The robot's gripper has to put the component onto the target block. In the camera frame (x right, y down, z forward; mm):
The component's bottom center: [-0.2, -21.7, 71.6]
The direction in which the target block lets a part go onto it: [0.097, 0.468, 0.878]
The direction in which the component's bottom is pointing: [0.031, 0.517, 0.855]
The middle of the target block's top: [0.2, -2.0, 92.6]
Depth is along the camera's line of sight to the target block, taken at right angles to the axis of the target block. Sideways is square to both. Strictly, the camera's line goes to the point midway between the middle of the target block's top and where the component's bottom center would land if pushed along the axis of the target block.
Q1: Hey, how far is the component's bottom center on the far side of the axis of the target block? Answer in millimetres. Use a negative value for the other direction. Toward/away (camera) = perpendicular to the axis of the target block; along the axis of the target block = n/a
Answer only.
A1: 7.2
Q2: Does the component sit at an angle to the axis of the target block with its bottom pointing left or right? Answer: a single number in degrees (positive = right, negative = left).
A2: -4
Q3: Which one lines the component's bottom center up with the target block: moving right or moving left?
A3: Left
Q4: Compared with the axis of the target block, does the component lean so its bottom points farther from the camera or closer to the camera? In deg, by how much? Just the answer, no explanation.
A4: Closer, 3°
